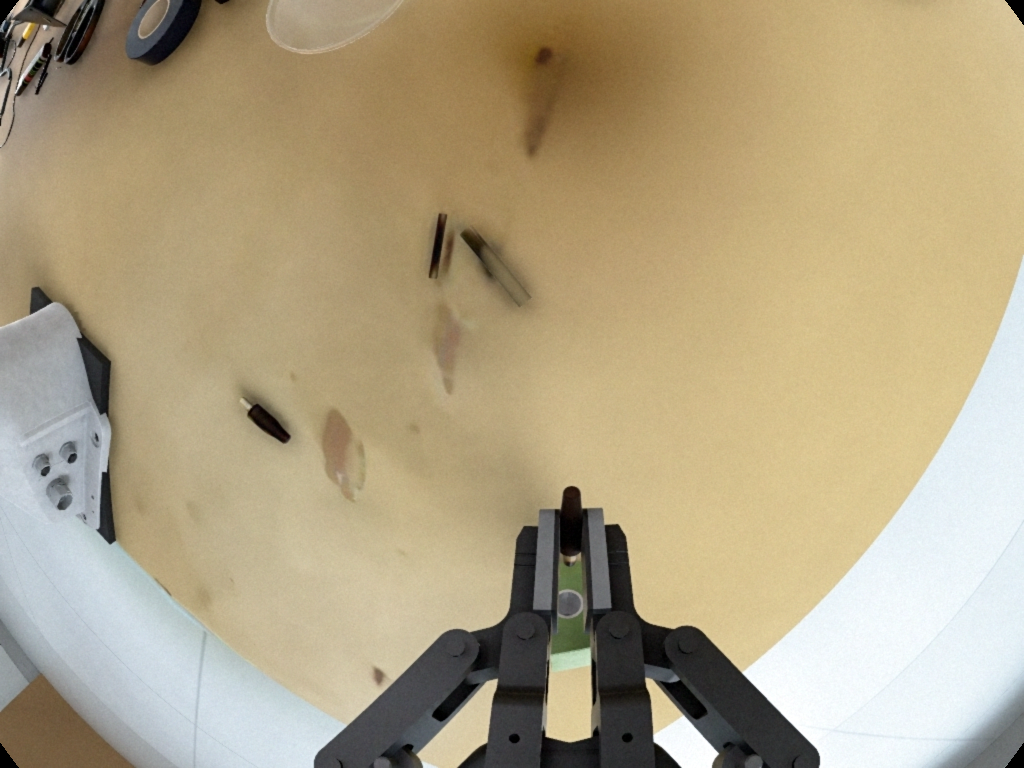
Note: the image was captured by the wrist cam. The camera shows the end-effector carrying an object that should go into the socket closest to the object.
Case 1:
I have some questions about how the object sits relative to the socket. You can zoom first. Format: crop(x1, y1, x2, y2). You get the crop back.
crop(520, 480, 670, 630)
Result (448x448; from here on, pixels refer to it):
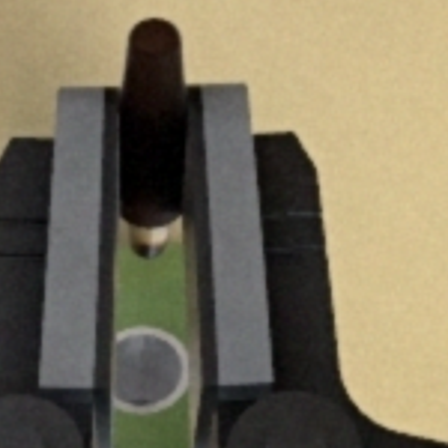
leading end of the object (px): (148, 242)
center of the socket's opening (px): (142, 369)
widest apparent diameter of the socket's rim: 81 px
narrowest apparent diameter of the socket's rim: 71 px
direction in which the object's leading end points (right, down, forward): [0.09, 0.80, 0.60]
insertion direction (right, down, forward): [0.09, 0.79, 0.61]
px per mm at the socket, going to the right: 7.2
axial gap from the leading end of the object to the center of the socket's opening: 24 mm
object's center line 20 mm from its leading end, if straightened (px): (151, 160)
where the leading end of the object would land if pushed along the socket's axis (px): (146, 320)
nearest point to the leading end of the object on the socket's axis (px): (144, 296)
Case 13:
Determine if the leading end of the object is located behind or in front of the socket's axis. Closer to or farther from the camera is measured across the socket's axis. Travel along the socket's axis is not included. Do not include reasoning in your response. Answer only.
behind
